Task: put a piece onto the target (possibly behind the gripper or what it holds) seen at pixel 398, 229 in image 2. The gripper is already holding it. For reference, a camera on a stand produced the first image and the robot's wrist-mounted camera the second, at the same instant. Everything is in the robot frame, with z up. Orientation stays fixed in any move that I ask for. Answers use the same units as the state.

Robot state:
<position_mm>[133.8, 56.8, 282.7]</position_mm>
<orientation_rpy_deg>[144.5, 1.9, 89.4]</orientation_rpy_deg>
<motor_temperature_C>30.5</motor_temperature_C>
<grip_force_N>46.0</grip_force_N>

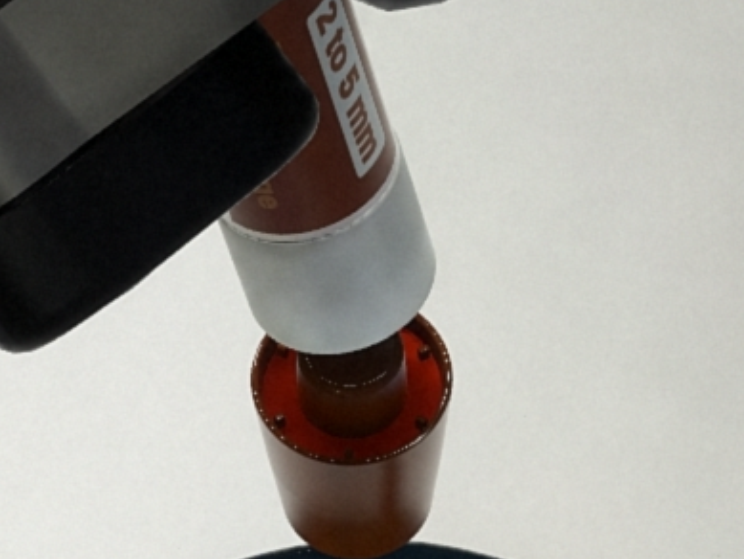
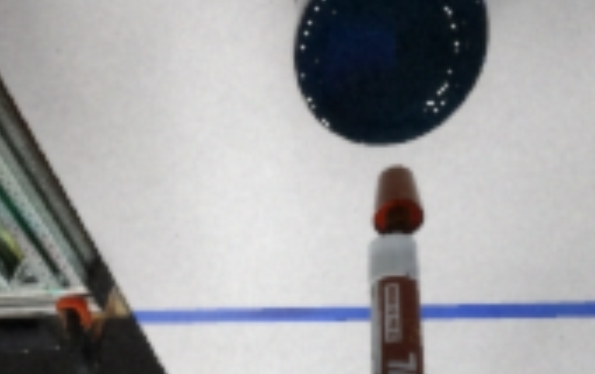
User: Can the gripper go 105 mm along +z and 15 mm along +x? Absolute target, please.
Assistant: [148.8, 56.8, 387.7]
